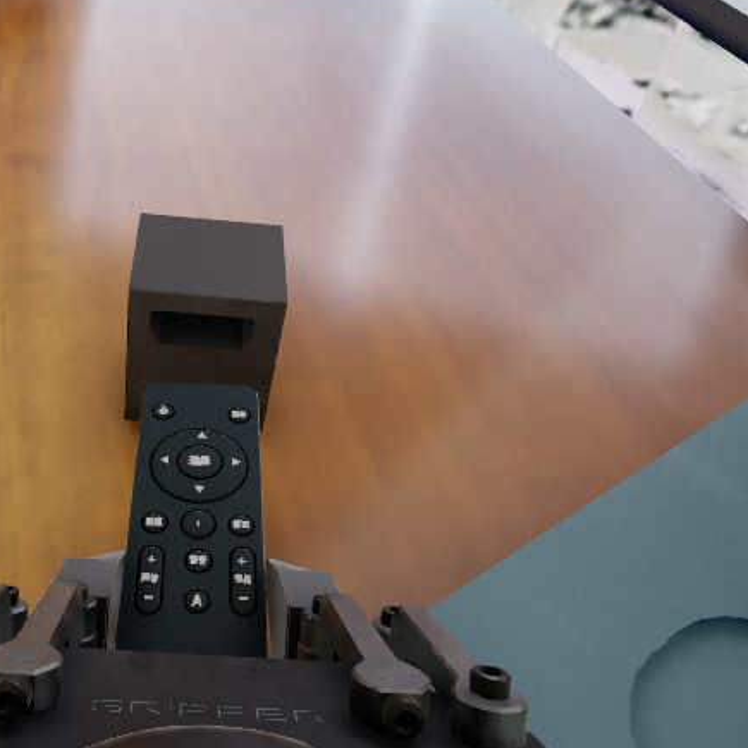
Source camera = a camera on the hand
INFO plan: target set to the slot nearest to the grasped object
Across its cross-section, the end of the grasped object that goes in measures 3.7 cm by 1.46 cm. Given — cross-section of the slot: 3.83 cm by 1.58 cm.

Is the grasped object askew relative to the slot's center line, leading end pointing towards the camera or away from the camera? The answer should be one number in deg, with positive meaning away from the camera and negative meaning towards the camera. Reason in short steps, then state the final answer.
Leading end at (200, 399)
50 mm back along its center line: (195, 520)
If it were straight, that would be at (194, 524)
The difference has a component of 4.2 px towards the camera
At about 2.09 px/mm, that's 4.2 / 2.09 = 2.0 mm
Its back end leans asin(2.0 / 50) = 2° that way, so its leading end points away from the camera
So: 2
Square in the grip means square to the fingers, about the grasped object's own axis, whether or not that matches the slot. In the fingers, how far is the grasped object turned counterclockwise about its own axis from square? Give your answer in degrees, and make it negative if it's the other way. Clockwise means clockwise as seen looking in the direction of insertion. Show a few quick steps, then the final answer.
Across its leading end, its midline runs from (148, 397) to (253, 401)
Square in the fingers, that would run from (148, 396) to (252, 402)
So it's rolled about 2° counterclockwise
So: 2
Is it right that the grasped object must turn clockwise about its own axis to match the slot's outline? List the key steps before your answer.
Across its leading end, its midline runs from (148, 397) to (253, 401)
Matched to the slot, that would run from (148, 395) to (252, 403)
So it's rolled about 3° counterclockwise
So: yes
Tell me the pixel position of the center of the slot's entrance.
(202, 330)
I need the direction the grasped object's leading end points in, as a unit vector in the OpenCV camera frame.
[0.03, -0.64, 0.77]
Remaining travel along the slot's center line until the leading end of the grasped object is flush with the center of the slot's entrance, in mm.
34.2 mm
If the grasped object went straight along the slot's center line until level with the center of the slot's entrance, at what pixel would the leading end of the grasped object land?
(204, 331)
